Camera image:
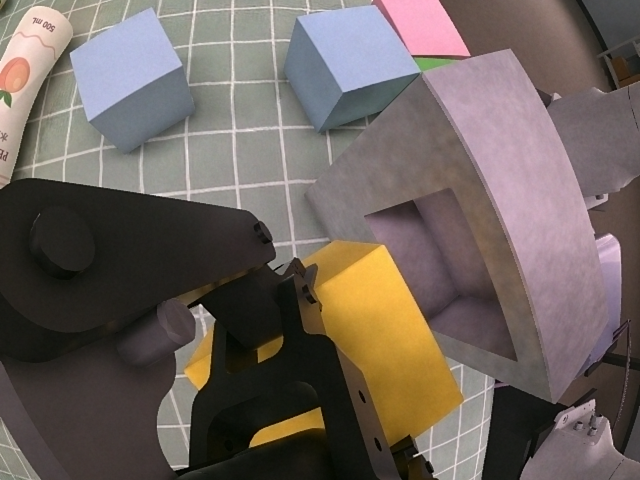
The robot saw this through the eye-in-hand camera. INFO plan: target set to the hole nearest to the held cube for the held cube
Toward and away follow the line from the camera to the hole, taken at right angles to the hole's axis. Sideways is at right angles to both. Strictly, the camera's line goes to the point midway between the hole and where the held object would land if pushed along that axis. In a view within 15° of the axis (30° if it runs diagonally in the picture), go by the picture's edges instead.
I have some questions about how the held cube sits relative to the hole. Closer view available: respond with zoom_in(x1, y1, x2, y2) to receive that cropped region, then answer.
zoom_in(260, 130, 590, 460)
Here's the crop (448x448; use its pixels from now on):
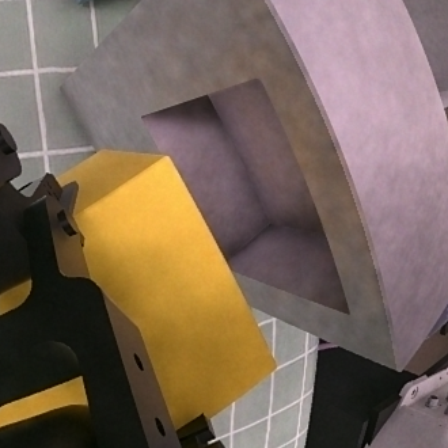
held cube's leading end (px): (182, 245)
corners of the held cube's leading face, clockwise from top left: (103, 148), (169, 153), (281, 369), (187, 289)
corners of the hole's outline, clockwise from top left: (140, 116), (258, 77), (353, 315), (221, 267)
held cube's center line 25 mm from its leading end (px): (116, 289)
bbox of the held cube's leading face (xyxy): [103, 148, 281, 369]
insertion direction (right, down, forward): [0.83, -0.50, 0.22]
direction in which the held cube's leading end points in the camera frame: [0.84, -0.53, 0.12]
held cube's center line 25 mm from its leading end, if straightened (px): (117, 291)
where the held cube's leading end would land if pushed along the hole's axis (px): (229, 208)

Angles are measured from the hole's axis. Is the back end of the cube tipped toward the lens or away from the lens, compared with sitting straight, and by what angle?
Away from the lens, 6.2°

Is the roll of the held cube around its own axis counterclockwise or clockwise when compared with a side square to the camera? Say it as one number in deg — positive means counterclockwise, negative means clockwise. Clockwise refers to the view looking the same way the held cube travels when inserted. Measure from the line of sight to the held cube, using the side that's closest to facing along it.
-24.7

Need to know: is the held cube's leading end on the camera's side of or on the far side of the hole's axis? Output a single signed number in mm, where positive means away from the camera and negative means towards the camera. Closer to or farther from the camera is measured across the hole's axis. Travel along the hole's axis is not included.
6.6

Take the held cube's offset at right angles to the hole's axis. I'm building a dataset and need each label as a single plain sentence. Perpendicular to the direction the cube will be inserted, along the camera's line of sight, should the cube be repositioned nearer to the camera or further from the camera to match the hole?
It should be repositioned nearer to the camera.
